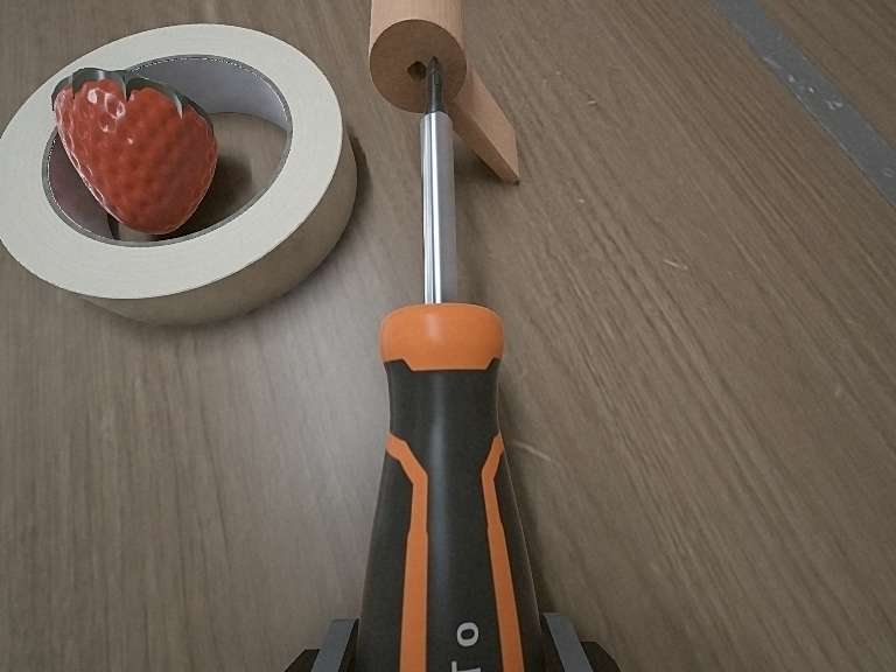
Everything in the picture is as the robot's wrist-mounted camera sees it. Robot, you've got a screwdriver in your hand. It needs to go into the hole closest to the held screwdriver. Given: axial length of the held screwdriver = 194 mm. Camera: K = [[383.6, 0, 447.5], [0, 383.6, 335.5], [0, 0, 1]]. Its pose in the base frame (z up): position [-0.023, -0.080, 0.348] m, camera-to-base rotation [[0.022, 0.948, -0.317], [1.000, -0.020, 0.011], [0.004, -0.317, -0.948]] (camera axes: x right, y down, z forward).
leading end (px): (434, 58)
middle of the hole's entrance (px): (418, 71)
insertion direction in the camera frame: [-0.02, -0.95, 0.32]
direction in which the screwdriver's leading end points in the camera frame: [-0.03, -0.99, 0.15]
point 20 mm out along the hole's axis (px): (417, 126)
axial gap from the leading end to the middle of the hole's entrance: 1.2 mm
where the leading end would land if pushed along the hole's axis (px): (434, 55)

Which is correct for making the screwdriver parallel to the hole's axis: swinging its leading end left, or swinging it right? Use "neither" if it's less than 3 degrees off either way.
neither

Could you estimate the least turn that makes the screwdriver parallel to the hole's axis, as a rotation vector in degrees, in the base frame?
[0, -10, 0]

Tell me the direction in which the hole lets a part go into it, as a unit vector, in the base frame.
[-1.00, 0.00, 0.00]

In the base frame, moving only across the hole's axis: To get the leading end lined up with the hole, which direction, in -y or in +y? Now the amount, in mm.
-y, 4.8 mm

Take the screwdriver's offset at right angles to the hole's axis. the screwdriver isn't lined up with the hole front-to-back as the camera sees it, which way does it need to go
back, away from the camera

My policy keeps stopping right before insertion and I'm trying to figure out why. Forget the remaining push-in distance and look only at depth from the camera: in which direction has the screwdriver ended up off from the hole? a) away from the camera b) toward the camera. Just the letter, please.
b

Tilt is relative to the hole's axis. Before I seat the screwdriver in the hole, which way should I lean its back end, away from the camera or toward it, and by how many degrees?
Toward the camera, by 10 degrees.

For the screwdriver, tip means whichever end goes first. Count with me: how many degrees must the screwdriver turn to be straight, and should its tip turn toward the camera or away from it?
10 degrees, away from the camera.

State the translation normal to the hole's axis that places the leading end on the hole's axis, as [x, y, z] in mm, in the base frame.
[0.0, -4.8, -4.6]

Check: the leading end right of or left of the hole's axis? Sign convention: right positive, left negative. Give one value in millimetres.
4.6

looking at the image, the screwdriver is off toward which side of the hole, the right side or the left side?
the right side
